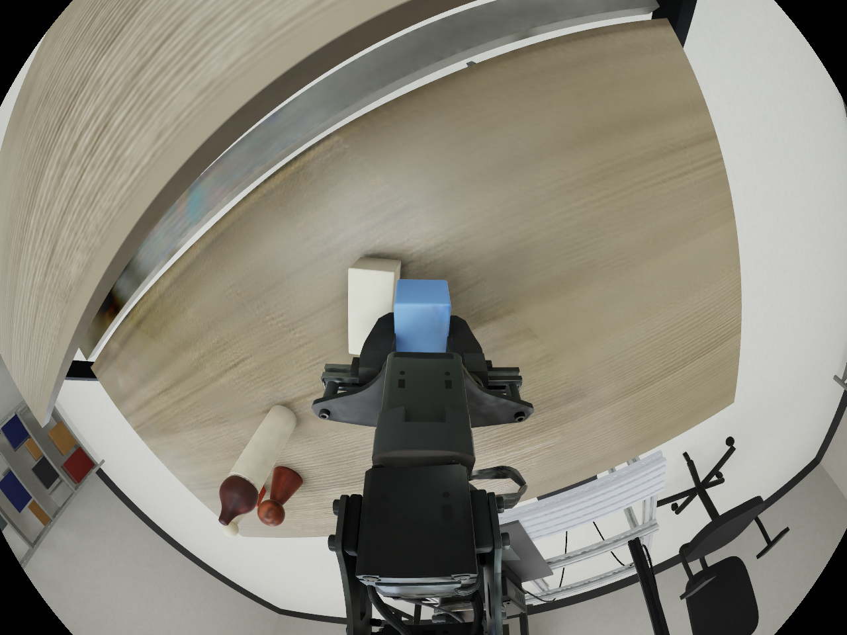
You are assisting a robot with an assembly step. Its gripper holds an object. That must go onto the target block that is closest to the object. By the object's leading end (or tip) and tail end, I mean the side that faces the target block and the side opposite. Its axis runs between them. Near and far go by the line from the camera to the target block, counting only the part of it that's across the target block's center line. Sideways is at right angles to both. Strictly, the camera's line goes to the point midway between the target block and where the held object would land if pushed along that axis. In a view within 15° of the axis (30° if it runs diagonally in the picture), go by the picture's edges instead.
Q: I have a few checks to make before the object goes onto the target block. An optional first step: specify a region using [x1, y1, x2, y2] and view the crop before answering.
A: [290, 220, 520, 450]
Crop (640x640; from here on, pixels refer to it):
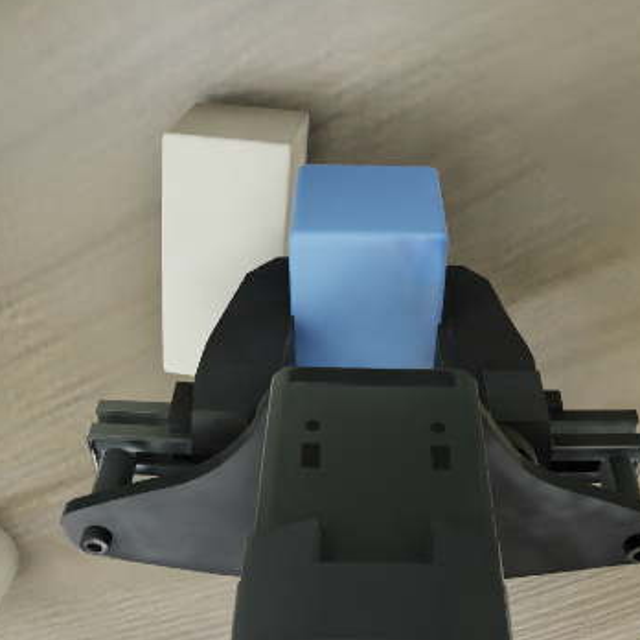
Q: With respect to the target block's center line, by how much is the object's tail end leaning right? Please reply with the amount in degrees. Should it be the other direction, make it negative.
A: +8
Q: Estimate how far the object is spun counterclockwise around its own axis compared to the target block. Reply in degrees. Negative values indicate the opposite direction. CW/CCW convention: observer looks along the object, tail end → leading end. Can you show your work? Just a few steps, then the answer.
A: Across its leading end, its midline runs from [300, 285] to [429, 287]
Matched to the target block, that would run from [300, 282] to [429, 290]
So it's rolled about 4° counterclockwise
Answer: +4
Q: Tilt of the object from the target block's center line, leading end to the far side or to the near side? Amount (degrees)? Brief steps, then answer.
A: Leading end at [364, 286]
20 mm back along its center line: [365, 342]
If it were straight, that would be at [356, 328]
The difference has a component of 10.9 px to the far side
At about 4.39 px/mm, that's 10.9 / 4.39 = 2.5 mm
Its tail end leans asin(2.5 / 20) = 7° that way, so its leading end points to the near side
Answer: near side, 7°
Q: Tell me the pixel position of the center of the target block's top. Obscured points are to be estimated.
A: [221, 266]
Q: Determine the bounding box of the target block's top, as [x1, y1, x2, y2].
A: [161, 132, 292, 388]
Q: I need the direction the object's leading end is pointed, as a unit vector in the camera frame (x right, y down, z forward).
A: [-0.01, -0.55, 0.83]
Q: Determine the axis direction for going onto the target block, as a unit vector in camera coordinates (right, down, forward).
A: [0.07, -0.41, 0.91]
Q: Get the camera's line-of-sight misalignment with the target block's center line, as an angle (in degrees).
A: 27°
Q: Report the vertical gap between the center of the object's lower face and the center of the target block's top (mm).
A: 6.6 mm
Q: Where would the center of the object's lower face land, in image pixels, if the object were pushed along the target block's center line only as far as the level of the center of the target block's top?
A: [367, 274]
